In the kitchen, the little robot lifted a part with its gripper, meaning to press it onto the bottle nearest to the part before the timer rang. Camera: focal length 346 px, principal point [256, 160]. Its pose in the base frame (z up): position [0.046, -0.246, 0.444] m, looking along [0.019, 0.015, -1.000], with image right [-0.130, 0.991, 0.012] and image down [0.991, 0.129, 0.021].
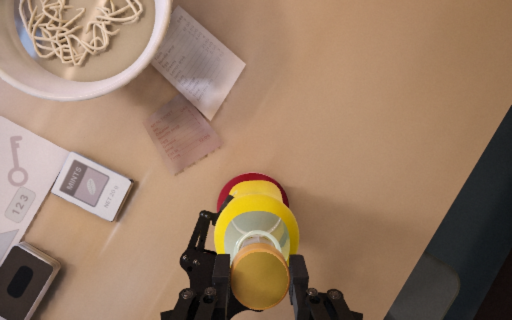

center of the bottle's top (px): [257, 260]
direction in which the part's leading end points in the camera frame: [-0.03, 0.08, 1.00]
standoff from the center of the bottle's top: 27.9 mm
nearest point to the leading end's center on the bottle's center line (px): [258, 276]
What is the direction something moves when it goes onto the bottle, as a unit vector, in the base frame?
[0.00, 0.00, -1.00]
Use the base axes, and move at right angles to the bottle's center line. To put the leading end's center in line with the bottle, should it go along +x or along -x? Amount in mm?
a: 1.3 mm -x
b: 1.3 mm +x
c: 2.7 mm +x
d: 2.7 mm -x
c
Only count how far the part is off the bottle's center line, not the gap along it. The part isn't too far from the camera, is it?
No, it isn't.
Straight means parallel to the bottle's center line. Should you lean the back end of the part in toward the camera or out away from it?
away
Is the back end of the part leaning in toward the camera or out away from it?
toward
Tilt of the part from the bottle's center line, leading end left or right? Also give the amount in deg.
left, 1°
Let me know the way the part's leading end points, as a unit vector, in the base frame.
[0.11, 0.00, -0.99]
